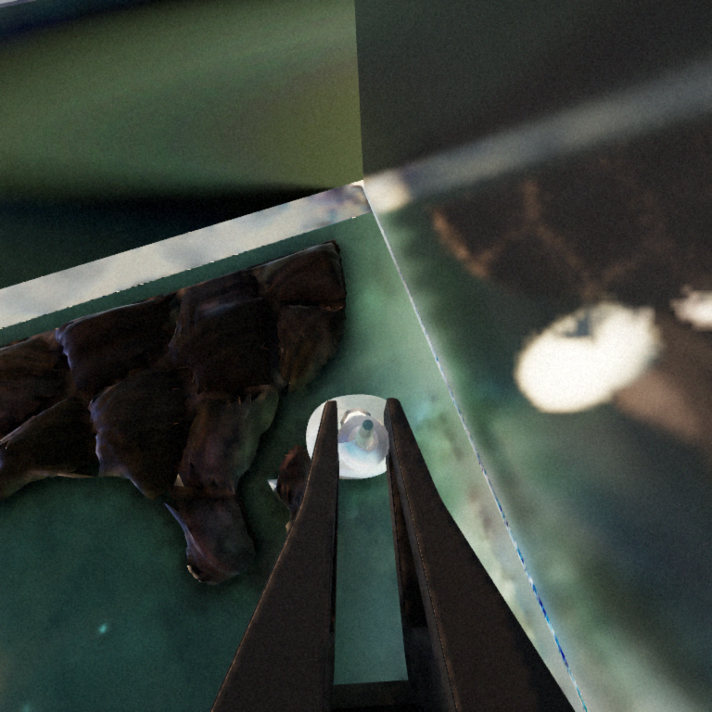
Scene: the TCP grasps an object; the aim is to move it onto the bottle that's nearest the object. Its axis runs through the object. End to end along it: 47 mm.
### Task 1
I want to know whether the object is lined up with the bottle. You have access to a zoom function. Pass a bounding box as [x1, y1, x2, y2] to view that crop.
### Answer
[310, 370, 440, 500]
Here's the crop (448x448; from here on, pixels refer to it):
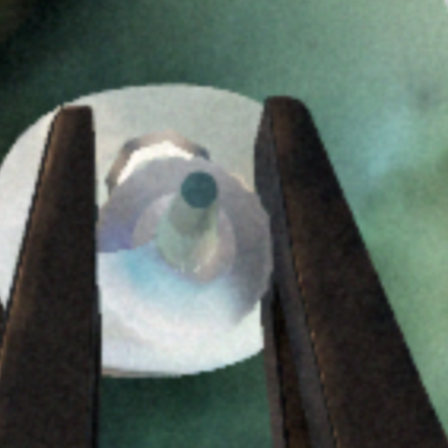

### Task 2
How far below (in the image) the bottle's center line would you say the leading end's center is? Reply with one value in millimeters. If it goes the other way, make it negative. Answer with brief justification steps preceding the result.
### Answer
Leading end at (180, 257), bottle at (162, 186)
Gap along the axis ≈ 14.1 mm
Pushed straight on, it lands at (176, 269)
Its miss has a component of 82.9 px toward the bottom of the picture
Scale that way ≈ 9.61 px/mm
Offset = 82.9 / 9.61 = 8.6 mm
=> 8.6

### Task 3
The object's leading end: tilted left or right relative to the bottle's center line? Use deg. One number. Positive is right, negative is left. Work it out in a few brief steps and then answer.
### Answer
Leading end at (180, 257)
30 mm back along its center line: (189, 220)
If it were straight, that would be at (192, 220)
The difference has a component of 2.7 px left
At about 13.86 px/mm, that's 2.7 / 13.86 = 0.2 mm
Its top leans asin(0.2 / 30) = 0° that way
=> 0

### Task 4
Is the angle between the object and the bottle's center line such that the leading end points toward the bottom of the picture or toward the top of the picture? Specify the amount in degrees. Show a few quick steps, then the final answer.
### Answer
Leading end at (180, 257)
30 mm back along its center line: (189, 220)
If it were straight, that would be at (192, 220)
The difference has a component of 0.6 px toward the bottom of the picture
At about 14.19 px/mm, that's 0.6 / 14.19 = 0.0 mm
Its top leans asin(0.0 / 30) = 0° that way
=> 0 degrees
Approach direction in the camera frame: [-0.01, 0.32, 0.95]
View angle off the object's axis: 5 degrees
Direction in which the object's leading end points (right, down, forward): [-0.01, 0.32, 0.95]
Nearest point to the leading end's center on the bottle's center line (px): (164, 165)
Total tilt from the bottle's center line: 0 degrees
